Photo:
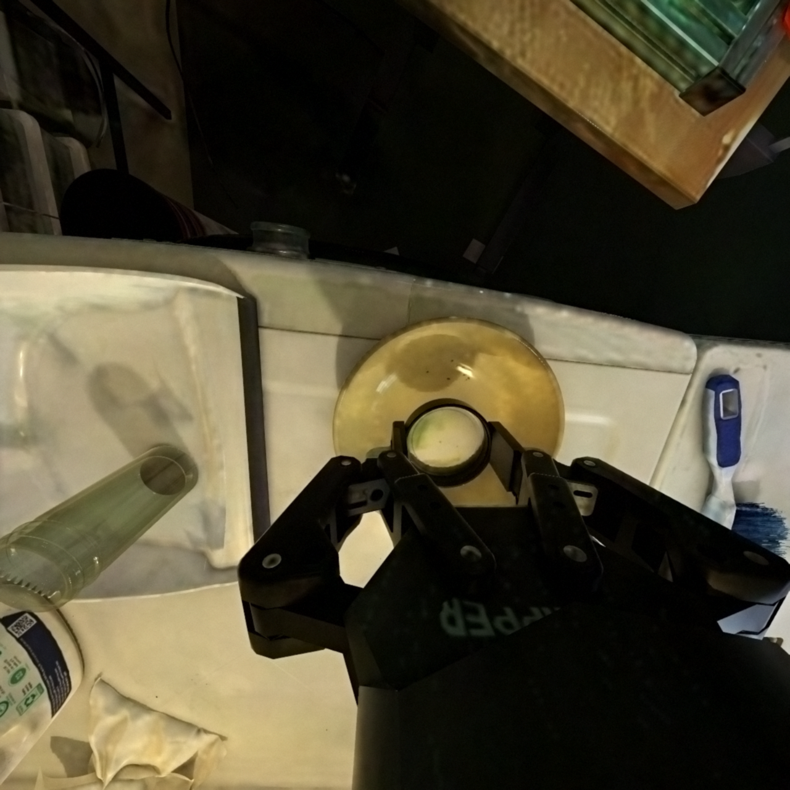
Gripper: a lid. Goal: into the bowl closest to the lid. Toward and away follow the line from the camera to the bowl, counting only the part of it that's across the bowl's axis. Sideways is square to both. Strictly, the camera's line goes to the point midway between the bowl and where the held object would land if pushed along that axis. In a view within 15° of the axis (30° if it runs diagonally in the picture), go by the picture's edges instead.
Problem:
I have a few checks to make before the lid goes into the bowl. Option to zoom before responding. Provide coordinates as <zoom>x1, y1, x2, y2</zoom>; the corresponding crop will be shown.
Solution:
<zoom>190, 220, 610, 640</zoom>
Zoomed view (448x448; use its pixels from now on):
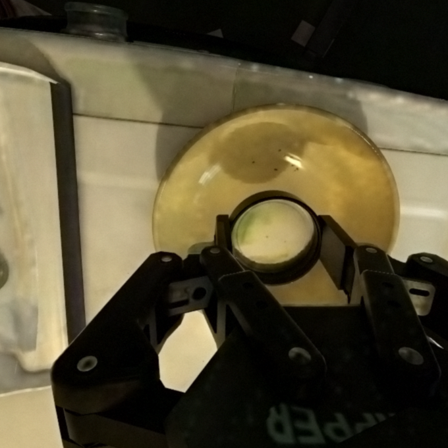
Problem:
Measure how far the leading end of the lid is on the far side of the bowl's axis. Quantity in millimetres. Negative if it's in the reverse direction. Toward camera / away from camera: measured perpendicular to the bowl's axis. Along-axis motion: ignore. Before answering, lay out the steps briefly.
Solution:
Leading end at [270, 233], bowl at [275, 230]
Gap along the axis ≈ 10.1 mm
Pushed straight in, it lands at [267, 225]
Its miss has a component of 7.4 px to the near side
Scale that way ≈ 1.59 px/mm
Offset = 7.4 / 1.59 = 4.7 mm
Answer: -4.7
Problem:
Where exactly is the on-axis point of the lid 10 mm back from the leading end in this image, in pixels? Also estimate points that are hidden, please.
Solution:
[274, 241]
